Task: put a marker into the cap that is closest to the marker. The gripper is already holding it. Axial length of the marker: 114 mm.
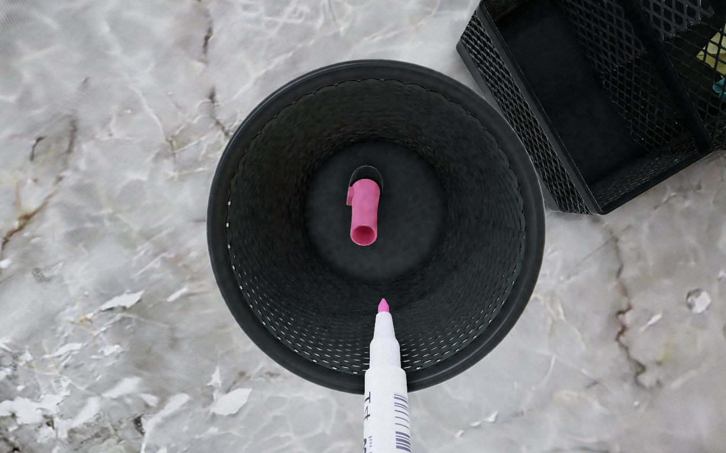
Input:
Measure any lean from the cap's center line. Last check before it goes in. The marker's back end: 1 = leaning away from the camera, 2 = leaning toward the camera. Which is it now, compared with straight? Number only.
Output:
1
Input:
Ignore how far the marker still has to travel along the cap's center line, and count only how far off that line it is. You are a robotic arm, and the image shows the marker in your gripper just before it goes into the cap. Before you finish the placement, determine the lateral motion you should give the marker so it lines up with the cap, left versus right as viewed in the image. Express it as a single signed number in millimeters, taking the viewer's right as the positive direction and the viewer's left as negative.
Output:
-7.1 mm
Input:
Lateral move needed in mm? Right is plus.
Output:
-7.1 mm
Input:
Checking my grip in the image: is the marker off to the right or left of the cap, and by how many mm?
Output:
Right, 7.1 mm
